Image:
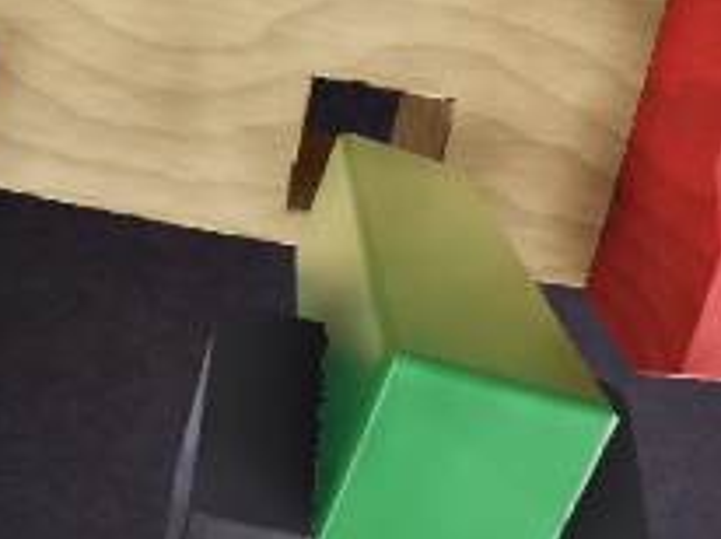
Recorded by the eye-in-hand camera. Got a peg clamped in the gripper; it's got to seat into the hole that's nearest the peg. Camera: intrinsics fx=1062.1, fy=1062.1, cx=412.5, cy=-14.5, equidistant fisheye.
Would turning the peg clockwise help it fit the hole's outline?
No.

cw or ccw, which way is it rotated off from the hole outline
cw

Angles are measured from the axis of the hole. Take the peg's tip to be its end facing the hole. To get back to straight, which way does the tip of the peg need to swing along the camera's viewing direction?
Toward the camera

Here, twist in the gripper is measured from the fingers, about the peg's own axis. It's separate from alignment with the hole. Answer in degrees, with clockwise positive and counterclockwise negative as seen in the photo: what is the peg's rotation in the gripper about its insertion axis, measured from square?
+5°

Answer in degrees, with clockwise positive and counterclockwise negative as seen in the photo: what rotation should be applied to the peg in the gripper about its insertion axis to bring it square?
-5°

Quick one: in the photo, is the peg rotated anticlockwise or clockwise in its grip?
It's rotated clockwise in its grip.

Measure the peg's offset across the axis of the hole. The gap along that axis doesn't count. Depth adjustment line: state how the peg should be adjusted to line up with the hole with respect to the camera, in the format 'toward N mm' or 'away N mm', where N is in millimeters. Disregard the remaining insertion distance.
toward 4.9 mm

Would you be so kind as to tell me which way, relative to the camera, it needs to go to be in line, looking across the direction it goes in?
Toward the camera
